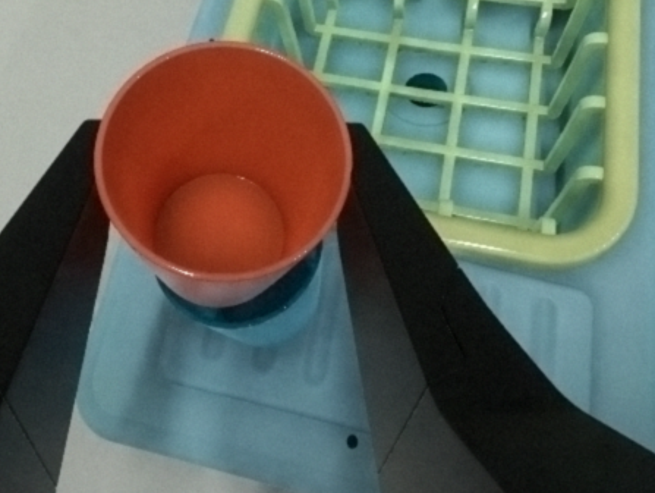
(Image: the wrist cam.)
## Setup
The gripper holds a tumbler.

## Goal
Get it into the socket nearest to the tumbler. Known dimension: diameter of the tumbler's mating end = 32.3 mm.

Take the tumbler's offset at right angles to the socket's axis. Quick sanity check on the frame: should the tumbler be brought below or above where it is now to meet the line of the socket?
Above
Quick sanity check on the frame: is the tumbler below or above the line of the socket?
Below
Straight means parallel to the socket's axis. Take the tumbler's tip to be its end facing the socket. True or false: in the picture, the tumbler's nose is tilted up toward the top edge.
True
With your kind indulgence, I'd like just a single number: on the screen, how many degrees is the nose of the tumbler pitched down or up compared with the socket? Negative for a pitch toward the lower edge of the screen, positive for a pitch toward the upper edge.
+3°
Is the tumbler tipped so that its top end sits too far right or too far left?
right
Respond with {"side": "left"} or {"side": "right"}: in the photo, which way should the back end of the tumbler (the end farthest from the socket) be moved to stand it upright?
{"side": "left"}
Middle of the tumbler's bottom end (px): [219, 237]
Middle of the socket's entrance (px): [236, 238]
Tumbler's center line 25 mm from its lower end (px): [222, 204]
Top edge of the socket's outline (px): [239, 163]
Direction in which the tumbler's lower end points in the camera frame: [-0.12, 0.42, 0.90]
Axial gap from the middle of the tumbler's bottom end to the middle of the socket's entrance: 7.5 mm
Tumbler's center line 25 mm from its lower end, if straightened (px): [193, 198]
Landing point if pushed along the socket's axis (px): [226, 247]
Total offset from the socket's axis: 3.0 mm
